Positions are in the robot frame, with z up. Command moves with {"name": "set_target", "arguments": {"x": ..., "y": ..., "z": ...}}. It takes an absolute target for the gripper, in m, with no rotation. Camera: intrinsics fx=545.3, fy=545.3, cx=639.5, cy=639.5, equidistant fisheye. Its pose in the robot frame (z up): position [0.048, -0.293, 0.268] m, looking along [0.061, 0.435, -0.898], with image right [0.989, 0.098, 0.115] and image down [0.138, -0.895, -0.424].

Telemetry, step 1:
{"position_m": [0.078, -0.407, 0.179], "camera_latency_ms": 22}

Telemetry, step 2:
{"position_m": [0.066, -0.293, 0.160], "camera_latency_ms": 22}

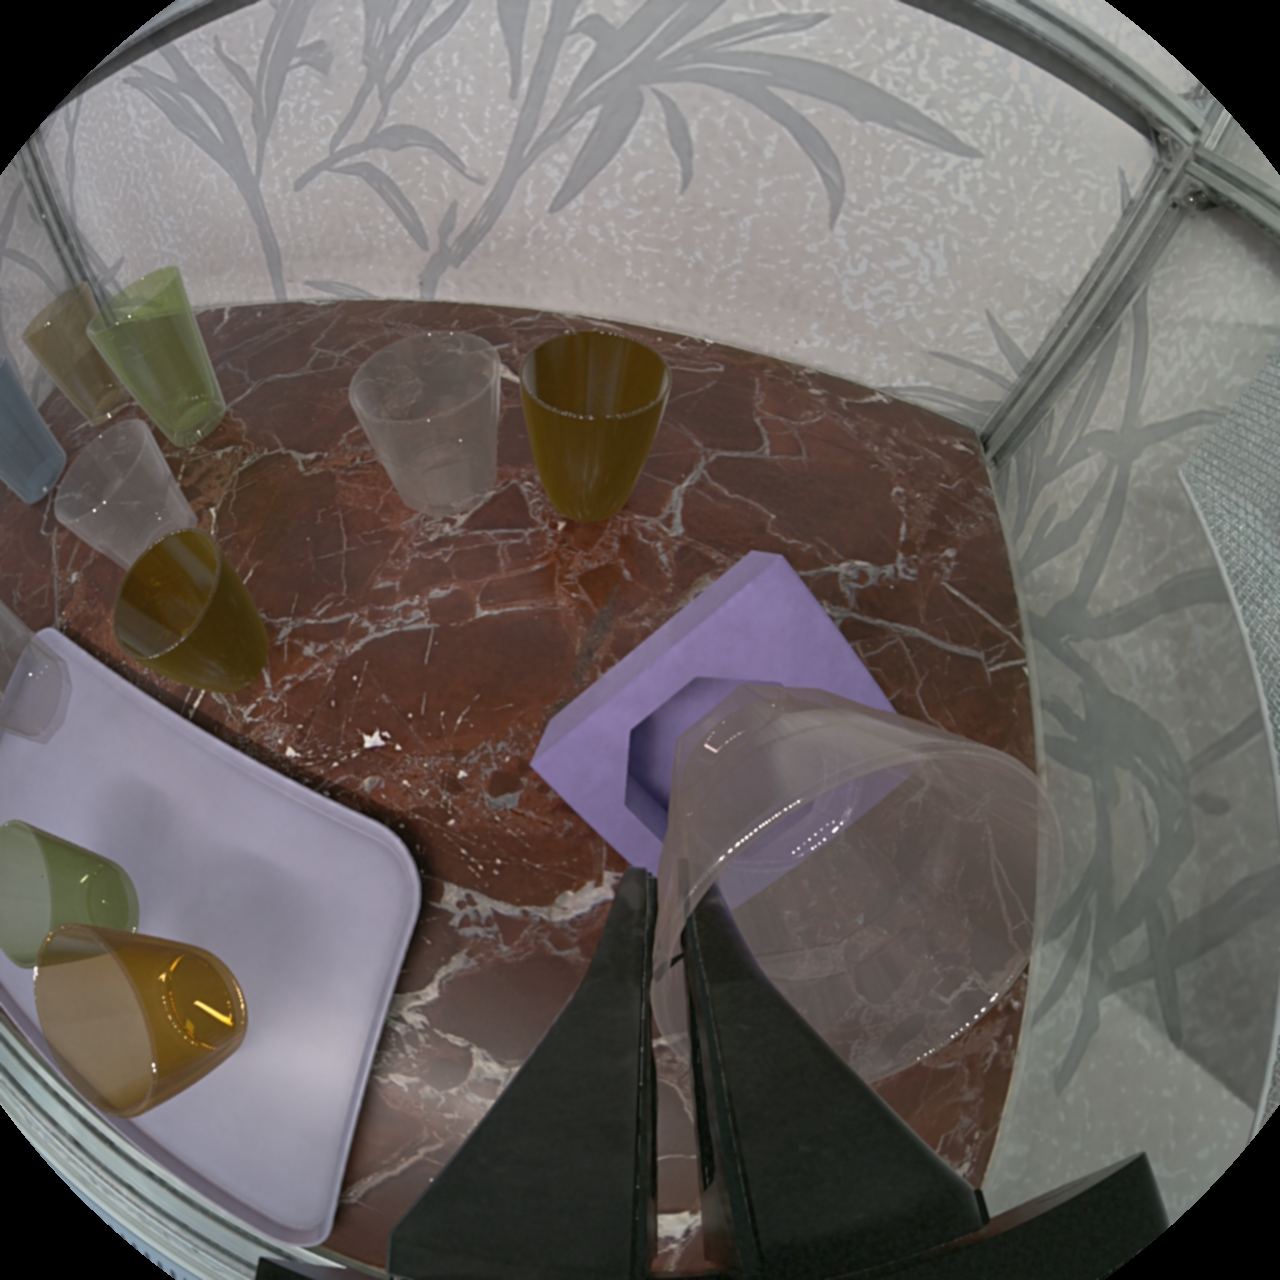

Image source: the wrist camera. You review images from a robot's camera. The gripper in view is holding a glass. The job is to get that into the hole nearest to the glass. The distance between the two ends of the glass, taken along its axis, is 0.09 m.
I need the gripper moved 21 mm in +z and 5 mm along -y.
{"name": "set_target", "arguments": {"x": 0.066, "y": -0.298, "z": 0.181}}

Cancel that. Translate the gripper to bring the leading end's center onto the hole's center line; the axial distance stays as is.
{"name": "set_target", "arguments": {"x": 0.057, "y": -0.299, "z": 0.155}}
